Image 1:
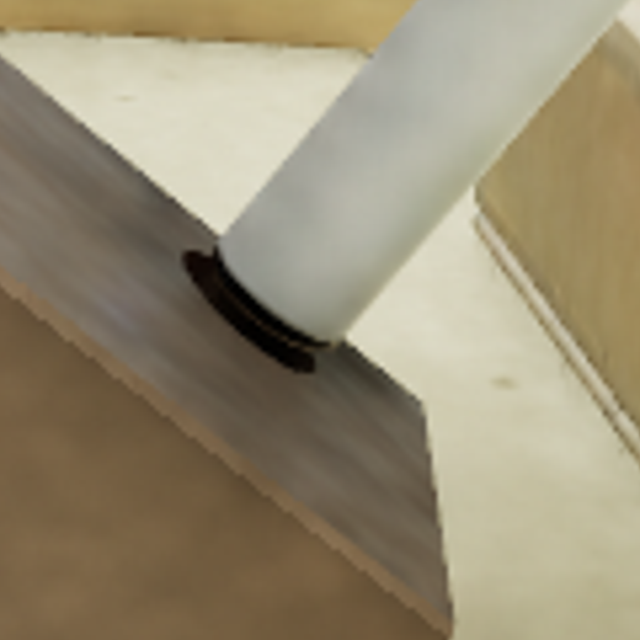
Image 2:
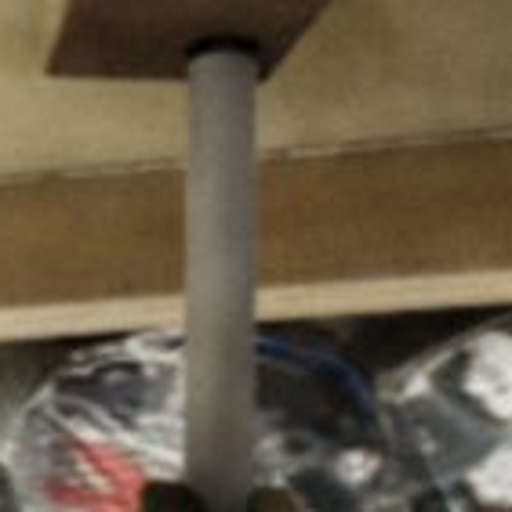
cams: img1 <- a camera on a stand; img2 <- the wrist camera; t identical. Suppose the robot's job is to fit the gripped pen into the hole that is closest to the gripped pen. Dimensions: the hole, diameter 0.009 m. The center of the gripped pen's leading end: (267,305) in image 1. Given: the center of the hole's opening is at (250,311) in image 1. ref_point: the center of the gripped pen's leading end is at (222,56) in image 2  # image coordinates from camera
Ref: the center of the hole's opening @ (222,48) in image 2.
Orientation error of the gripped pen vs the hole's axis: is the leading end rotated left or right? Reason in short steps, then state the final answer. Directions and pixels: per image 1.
Leading end at (267,305)
10 mm back along its center line: (388,160)
If it were straight, that would be at (399,167)
The difference has a component of 12.0 px left
At about 19.8 px/mm, that's 12.0 / 19.8 = 0.6 mm
Its tail end leans asin(0.6 / 10) = 3° that way, so its leading end points right
Answer: Right
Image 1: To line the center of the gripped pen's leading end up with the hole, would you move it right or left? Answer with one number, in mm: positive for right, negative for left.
-0.4
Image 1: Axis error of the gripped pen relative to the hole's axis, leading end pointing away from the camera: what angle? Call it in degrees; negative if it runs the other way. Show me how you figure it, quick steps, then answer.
Leading end at (267,305)
10 mm back along its center line: (388,160)
If it were straight, that would be at (399,167)
The difference has a component of 1.6 px closer to the camera
At about 3.58 px/mm, that's 1.6 / 3.58 = 0.4 mm
Its tail end leans asin(0.4 / 10) = 2° that way, so its leading end points farther from the camera
Answer: 2
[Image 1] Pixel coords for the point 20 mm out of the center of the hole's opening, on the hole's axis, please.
(515,33)
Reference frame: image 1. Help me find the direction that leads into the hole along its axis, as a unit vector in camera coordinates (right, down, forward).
[-0.70, 0.70, 0.13]
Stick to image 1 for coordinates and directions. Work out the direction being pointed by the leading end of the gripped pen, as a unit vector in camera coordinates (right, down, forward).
[-0.65, 0.73, 0.18]
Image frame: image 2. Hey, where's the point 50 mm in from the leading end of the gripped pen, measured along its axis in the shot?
(219,463)
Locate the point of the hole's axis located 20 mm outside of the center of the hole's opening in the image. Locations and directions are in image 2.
(223,209)
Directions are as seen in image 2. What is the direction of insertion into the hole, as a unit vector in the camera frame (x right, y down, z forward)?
[0.02, -0.99, 0.12]
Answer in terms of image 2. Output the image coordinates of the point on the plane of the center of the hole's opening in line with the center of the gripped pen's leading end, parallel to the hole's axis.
(222,49)
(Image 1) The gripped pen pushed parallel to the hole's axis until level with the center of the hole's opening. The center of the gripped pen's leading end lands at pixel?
(256,316)
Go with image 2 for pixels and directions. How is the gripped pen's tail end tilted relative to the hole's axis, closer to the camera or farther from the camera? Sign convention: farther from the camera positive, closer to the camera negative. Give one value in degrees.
-4
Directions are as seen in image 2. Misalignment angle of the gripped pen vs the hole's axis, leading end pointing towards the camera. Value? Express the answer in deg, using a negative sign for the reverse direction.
-4
